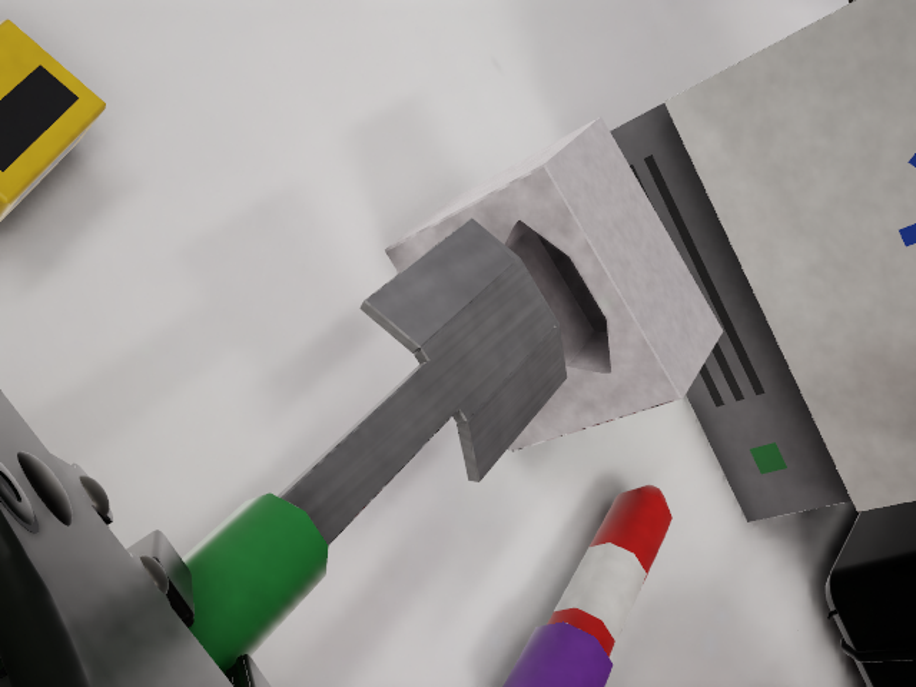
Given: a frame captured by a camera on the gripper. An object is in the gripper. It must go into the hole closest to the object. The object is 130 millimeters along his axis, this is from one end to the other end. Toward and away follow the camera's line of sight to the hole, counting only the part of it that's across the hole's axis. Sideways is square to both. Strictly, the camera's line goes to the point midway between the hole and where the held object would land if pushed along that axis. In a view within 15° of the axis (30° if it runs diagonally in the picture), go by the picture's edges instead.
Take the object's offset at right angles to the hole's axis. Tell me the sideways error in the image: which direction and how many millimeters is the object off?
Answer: Left, 6.7 mm
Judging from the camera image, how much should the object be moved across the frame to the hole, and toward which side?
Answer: 6.7 mm toward the right
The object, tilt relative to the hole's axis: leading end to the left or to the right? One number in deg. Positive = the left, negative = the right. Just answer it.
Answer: -1
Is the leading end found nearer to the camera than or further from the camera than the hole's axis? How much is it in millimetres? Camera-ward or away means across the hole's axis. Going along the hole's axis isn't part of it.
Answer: Nearer, 8.4 mm
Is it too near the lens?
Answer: Yes
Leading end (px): (515, 301)
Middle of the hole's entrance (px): (559, 300)
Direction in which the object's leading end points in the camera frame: [0.49, -0.46, 0.74]
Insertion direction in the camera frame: [0.47, -0.47, 0.75]
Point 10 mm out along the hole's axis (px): (541, 320)
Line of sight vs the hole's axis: 36°
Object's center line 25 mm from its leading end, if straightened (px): (456, 361)
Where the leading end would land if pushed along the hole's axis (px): (558, 256)
